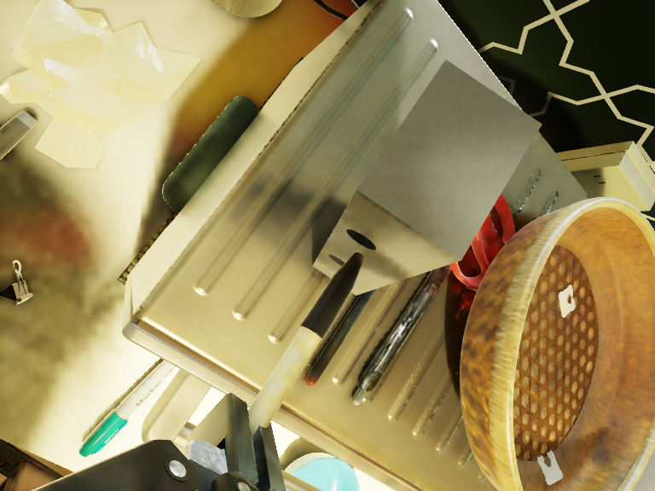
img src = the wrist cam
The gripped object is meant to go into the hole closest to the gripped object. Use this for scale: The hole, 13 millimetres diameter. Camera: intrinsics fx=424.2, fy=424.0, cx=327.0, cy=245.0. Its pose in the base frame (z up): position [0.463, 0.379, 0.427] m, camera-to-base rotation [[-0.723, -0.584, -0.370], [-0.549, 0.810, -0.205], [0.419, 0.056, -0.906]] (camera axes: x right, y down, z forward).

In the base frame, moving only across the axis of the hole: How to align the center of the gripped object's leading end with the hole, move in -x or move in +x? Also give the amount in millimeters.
+x, 3 mm
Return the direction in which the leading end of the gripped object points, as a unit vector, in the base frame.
[-0.06, -0.99, -0.16]
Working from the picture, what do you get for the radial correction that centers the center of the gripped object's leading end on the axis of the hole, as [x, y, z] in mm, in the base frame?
[2.6, 0.0, -0.8]
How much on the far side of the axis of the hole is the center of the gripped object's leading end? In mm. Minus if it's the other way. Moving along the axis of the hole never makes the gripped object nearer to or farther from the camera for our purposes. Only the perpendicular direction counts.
0
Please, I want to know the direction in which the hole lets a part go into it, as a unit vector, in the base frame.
[0.00, -1.00, 0.00]
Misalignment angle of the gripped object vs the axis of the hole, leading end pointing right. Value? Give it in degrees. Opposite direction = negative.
-1
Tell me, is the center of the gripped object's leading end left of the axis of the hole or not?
No
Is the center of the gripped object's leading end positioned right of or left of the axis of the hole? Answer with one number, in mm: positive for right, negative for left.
3
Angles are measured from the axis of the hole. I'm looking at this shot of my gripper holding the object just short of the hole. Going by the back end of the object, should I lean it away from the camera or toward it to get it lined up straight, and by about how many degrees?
Away from the camera, 10°
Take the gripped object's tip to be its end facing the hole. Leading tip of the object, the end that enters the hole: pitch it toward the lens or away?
Toward the lens
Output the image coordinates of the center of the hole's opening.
(361, 239)
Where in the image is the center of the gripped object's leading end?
(359, 255)
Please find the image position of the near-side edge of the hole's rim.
(363, 235)
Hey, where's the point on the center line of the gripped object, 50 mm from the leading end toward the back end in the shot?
(285, 374)
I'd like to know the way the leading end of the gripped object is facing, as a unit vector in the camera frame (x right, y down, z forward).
[0.52, -0.77, 0.37]
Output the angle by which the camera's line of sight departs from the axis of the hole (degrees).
75°
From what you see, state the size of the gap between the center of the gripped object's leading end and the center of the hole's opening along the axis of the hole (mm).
5 mm
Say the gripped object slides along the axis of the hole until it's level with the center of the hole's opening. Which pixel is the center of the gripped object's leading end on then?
(367, 243)
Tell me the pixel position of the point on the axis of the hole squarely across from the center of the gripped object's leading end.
(353, 250)
